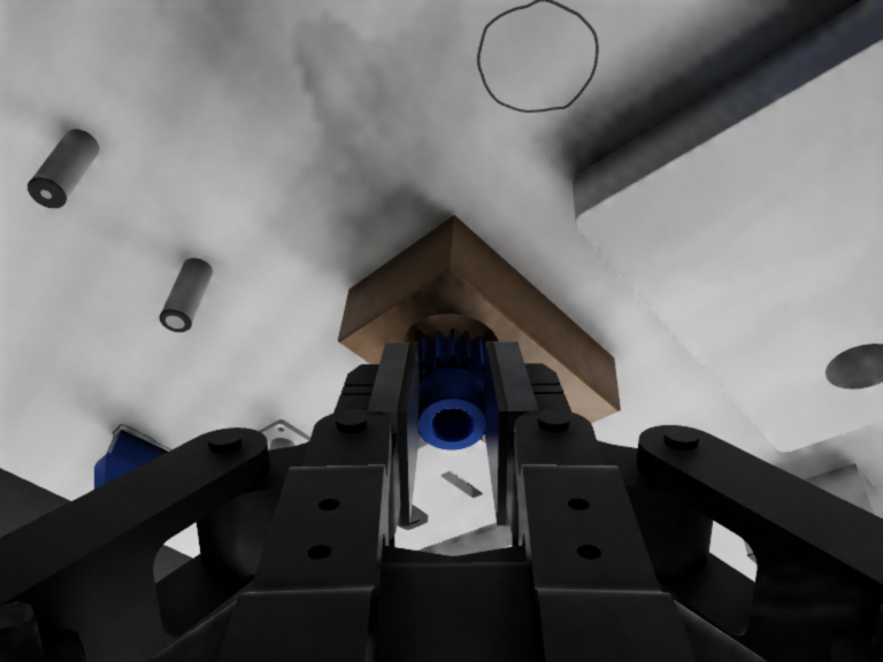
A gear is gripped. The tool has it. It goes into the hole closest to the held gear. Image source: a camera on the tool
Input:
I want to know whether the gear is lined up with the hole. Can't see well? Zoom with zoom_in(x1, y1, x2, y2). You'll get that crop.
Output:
zoom_in(310, 260, 540, 490)
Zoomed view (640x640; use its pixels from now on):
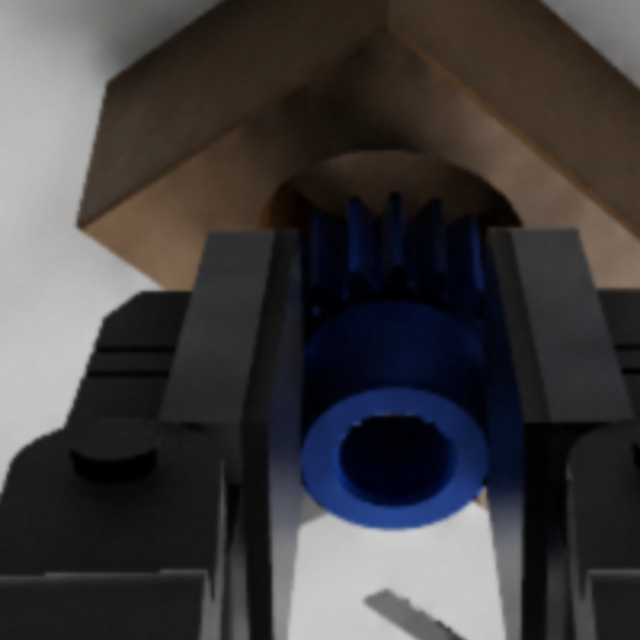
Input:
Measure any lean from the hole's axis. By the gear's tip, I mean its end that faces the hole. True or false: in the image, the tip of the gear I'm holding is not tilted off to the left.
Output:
False
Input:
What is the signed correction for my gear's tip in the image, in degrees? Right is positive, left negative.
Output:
4°
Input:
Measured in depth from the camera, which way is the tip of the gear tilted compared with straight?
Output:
Away from the camera
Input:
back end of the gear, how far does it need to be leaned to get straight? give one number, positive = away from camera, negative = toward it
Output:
+13°
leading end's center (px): (389, 300)
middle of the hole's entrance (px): (391, 245)
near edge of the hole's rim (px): (398, 150)
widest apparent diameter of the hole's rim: 268 px
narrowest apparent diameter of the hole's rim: 178 px
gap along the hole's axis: 5.8 mm
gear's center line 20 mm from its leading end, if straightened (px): (374, 495)
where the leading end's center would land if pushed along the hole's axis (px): (393, 249)
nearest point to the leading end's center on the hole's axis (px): (387, 296)
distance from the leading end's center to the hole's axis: 0.6 mm
